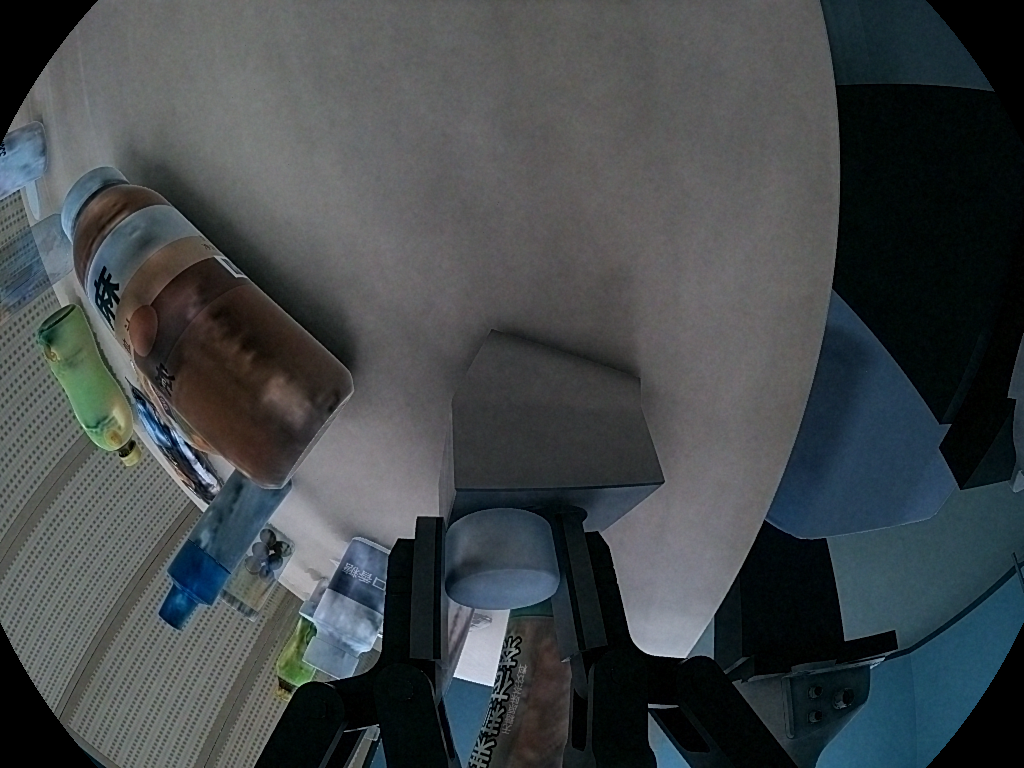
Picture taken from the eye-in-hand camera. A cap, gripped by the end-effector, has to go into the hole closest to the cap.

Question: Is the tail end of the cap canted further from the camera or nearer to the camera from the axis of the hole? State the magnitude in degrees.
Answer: Nearer, 15 degrees
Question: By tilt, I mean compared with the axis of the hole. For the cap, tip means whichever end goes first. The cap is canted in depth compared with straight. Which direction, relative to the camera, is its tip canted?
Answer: Away from the camera
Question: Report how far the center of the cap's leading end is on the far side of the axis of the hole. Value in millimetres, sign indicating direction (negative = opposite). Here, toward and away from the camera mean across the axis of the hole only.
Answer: -7.0
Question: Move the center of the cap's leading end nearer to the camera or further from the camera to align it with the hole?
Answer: Further
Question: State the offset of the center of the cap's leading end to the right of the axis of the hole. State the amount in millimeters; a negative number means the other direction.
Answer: -9.8
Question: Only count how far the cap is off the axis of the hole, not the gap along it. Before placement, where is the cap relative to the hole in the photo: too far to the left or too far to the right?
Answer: It's too far to the left.
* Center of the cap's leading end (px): [498, 536]
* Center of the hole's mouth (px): [532, 524]
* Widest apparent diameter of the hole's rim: 113 px
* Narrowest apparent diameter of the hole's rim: 32 px
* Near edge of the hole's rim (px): [532, 505]
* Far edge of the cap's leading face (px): [503, 559]
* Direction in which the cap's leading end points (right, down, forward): [-0.09, -0.60, 0.80]
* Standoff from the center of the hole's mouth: 4.5 mm
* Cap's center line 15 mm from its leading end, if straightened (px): [504, 588]
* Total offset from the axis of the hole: 12.1 mm
